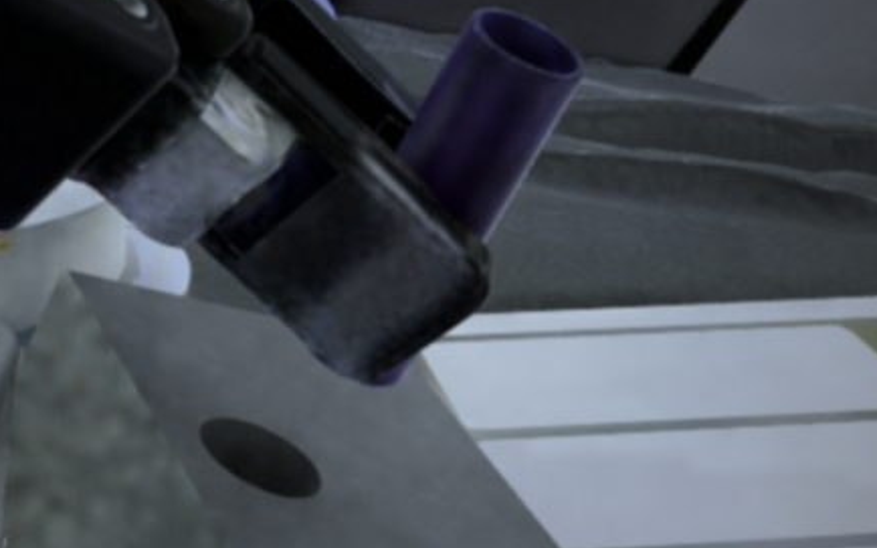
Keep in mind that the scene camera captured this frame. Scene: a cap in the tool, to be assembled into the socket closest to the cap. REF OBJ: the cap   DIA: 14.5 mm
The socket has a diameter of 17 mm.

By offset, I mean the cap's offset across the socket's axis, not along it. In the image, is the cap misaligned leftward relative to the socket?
No
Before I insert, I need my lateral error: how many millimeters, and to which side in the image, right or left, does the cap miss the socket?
3.8 mm, right
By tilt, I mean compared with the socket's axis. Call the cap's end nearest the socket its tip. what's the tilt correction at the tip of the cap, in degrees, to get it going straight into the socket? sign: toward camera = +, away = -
+10°
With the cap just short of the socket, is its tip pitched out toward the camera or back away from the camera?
Back away from the camera
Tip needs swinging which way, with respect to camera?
Toward the camera.
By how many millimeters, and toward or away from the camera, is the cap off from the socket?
1.9 mm away from the camera.
